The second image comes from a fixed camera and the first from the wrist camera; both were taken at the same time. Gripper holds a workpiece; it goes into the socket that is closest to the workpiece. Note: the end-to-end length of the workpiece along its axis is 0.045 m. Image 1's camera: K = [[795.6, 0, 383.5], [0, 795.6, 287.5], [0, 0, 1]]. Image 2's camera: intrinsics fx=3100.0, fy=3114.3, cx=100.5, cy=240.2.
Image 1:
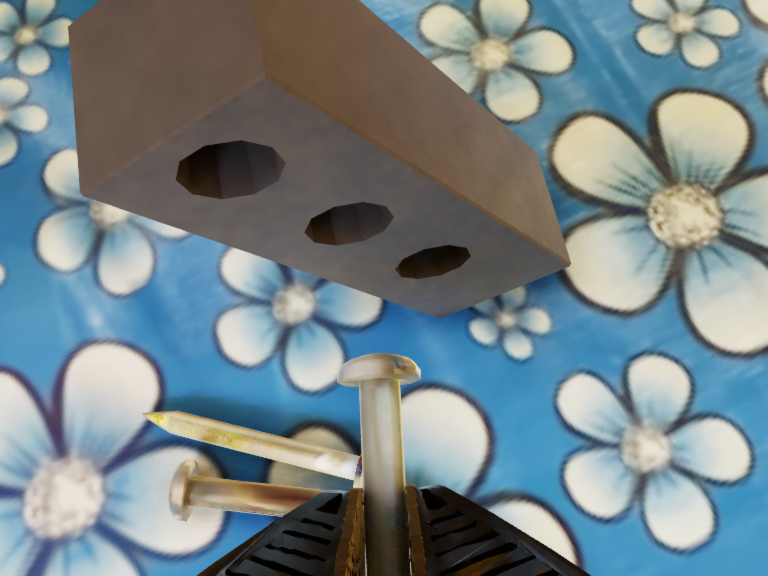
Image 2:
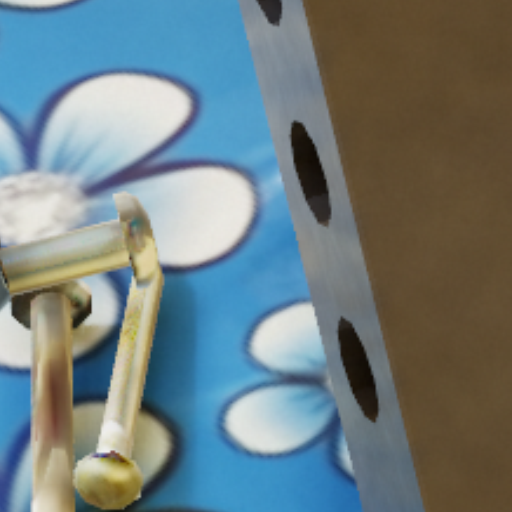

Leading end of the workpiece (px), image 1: [378, 356]
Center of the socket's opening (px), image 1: [349, 224]
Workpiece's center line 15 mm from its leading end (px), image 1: [383, 466]
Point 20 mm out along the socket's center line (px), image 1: [376, 353]
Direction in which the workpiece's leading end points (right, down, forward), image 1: [-0.05, -0.96, 0.28]
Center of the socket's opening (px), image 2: [310, 173]
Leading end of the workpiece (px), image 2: [153, 234]
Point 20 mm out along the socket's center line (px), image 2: [150, 221]
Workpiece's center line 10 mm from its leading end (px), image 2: [70, 255]
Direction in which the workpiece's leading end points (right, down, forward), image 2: [0.97, -0.25, 0.00]
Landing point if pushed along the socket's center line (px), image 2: [311, 187]
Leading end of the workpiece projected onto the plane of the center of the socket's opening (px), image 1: [351, 230]
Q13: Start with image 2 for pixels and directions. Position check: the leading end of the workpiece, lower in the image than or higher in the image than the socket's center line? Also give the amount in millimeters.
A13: 1.6 mm lower
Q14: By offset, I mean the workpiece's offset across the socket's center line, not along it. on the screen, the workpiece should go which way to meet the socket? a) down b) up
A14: b
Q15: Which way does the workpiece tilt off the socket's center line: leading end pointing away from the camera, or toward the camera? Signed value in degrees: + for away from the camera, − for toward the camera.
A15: -9.9
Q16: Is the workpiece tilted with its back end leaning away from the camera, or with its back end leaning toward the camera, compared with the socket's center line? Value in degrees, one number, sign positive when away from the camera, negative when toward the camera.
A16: 9.9
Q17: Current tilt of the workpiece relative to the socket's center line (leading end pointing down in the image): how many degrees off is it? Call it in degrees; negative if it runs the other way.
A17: 2.3
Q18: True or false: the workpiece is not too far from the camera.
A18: False
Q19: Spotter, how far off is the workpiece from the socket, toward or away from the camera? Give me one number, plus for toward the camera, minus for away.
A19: -1.3 mm
